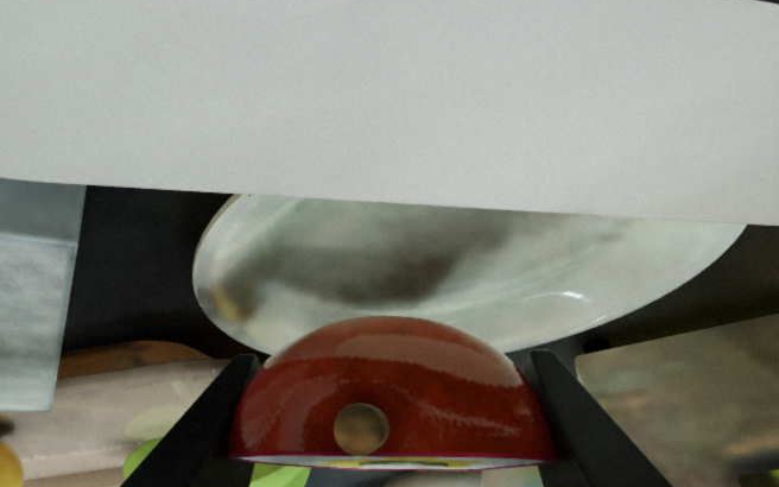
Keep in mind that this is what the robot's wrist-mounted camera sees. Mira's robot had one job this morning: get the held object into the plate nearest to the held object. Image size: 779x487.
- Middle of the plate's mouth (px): (458, 282)
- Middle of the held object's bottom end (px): (387, 323)
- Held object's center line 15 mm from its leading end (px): (390, 401)
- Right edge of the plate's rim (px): (723, 234)
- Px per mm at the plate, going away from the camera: 2.2
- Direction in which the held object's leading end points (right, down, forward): [0.02, -0.92, 0.40]
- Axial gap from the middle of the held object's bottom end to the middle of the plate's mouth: 4.5 mm
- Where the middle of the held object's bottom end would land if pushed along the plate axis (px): (384, 302)
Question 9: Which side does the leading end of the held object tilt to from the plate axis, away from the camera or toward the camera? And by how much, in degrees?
5 deg toward
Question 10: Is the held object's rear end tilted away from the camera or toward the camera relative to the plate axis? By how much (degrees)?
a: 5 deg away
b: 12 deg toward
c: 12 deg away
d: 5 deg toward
a
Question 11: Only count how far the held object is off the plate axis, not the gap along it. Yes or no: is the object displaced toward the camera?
No
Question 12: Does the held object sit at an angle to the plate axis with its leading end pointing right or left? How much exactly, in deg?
8 deg right
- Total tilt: 9 deg
